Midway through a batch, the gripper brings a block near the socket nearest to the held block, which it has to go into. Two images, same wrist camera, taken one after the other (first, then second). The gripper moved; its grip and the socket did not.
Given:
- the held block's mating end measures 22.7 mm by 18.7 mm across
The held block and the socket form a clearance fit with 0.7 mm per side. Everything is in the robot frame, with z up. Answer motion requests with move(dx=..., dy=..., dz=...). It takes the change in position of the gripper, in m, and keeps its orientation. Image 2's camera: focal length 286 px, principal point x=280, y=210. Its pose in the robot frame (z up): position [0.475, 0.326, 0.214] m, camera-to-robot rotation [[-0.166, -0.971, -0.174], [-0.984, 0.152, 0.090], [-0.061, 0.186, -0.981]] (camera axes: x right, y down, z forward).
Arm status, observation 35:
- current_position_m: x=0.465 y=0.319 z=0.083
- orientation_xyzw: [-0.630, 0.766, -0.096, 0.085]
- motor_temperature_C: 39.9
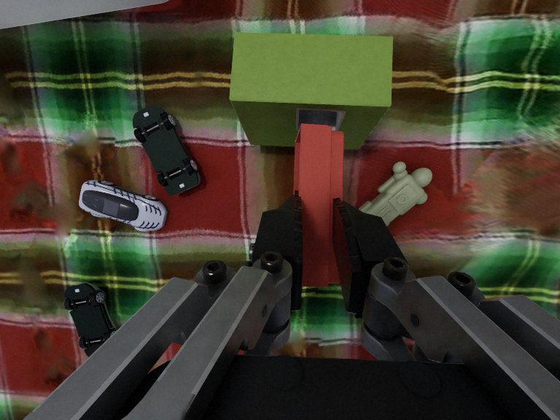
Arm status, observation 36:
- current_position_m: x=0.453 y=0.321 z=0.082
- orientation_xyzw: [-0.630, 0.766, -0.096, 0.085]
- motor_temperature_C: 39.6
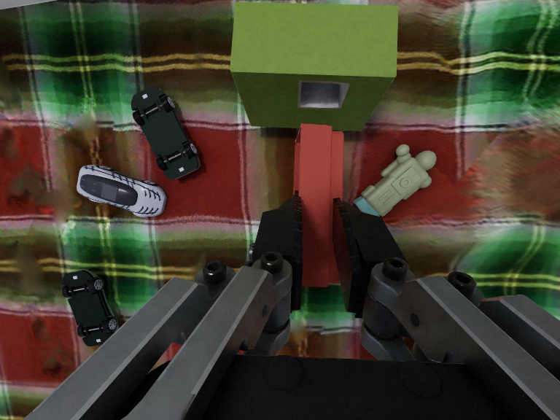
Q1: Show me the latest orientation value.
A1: [-0.630, 0.766, -0.096, 0.085]

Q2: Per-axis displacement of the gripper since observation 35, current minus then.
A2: x=-0.012 y=0.002 z=-0.001
